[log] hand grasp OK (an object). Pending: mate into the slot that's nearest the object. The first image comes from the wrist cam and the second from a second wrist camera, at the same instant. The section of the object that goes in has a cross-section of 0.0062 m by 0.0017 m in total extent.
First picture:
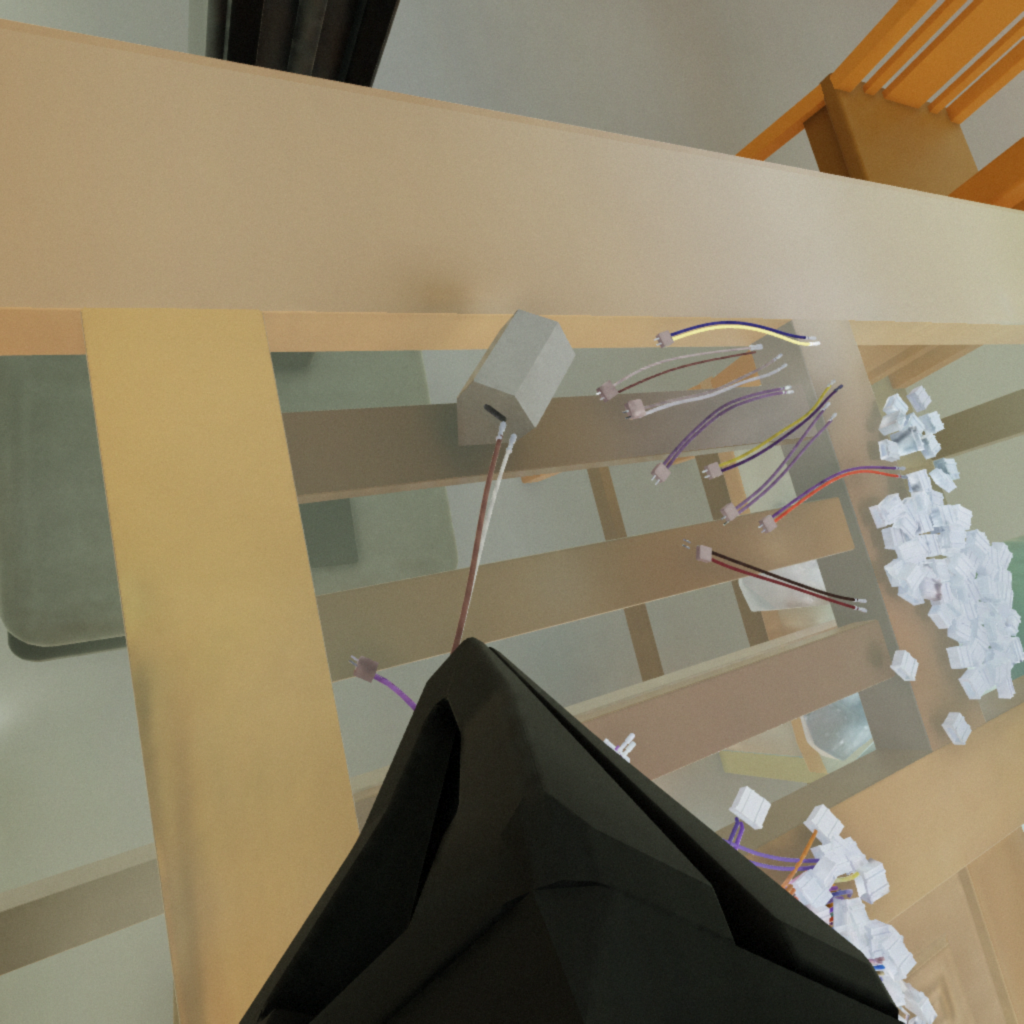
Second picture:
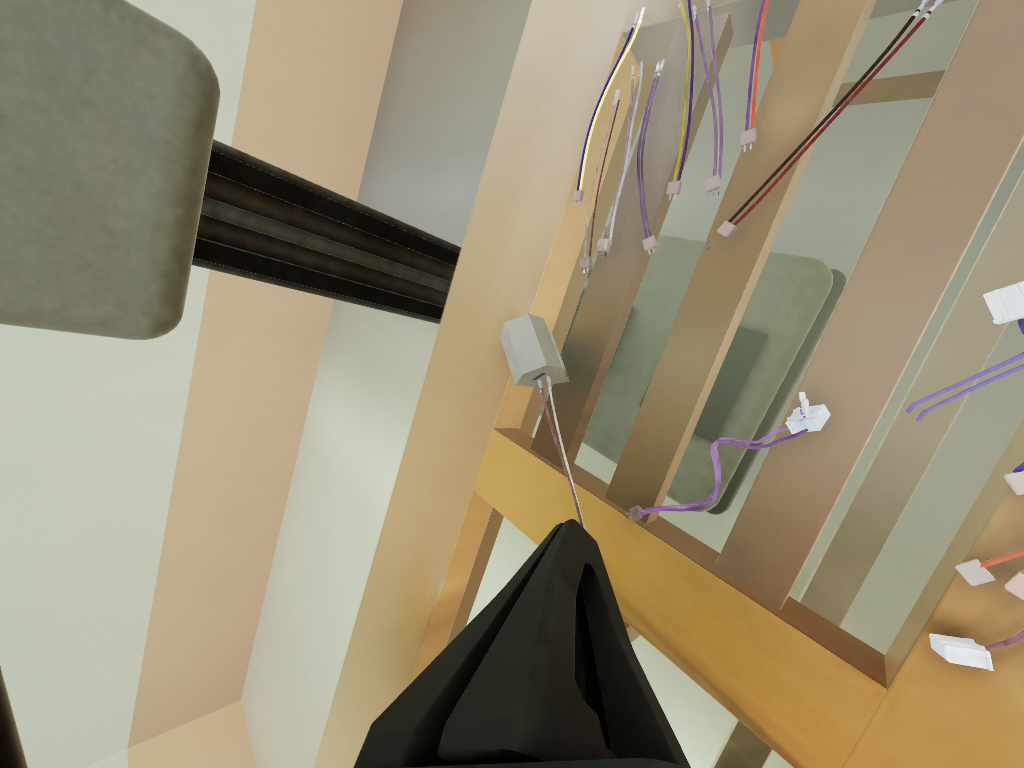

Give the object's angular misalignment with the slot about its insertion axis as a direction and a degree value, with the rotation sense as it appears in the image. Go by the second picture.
clockwise 17 deg
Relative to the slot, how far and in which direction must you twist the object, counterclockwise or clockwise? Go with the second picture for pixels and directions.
Twist it 17° counterclockwise.
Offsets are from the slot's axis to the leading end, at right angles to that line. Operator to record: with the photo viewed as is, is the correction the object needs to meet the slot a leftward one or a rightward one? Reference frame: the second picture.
Leftward
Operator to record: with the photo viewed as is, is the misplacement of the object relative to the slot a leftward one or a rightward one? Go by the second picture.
Rightward
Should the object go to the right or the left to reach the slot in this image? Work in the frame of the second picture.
The left
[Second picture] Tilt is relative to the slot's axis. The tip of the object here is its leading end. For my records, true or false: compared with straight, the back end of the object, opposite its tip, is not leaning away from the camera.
True
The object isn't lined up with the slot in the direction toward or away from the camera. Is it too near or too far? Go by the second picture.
Too near
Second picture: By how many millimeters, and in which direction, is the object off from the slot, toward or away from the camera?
5.7 mm toward the camera
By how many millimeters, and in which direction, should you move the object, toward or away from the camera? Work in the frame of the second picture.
5.7 mm away from the camera
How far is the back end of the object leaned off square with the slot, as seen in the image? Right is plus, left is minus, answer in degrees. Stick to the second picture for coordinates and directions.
-5°
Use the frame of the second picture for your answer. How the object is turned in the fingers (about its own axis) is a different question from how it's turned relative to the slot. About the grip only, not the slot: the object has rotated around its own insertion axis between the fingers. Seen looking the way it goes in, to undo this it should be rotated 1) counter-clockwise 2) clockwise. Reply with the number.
1
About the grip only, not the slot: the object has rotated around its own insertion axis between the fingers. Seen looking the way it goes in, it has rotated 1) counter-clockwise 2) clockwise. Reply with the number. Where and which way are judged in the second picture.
2
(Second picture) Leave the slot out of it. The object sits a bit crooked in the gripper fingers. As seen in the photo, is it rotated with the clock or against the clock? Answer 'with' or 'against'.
with
